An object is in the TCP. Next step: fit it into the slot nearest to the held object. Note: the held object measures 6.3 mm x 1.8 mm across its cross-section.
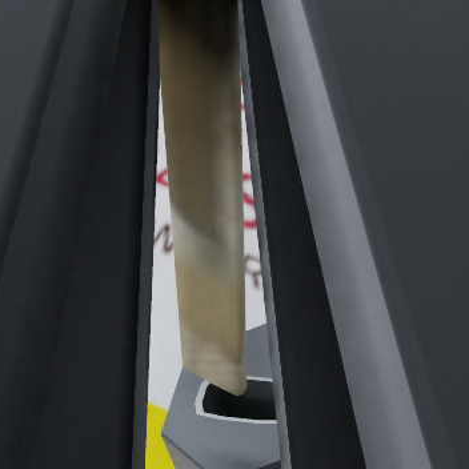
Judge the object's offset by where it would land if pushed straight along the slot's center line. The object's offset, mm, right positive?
-1.9 mm
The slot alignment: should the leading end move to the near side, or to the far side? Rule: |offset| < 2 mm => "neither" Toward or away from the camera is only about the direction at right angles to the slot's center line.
Far side
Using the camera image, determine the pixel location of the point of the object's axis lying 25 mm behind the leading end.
(206,217)
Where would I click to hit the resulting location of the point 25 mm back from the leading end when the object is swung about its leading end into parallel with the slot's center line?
(141,183)
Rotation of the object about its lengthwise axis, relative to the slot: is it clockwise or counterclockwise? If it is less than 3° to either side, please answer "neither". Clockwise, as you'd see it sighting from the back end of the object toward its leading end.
Clockwise
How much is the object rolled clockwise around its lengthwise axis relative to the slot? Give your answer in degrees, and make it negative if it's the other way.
15
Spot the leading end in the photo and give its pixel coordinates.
(214,373)
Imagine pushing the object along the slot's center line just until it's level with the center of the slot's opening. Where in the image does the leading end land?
(245,456)
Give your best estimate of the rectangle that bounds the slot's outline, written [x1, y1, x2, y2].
[202, 377, 290, 420]
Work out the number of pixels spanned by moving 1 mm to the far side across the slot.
8.8
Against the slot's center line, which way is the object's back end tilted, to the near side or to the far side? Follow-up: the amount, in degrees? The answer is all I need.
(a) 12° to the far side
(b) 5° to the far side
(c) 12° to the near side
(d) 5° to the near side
c
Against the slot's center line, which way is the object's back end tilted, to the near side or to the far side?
Near side
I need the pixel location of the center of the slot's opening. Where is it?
(246,398)
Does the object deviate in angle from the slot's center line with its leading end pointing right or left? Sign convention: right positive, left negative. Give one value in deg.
-9
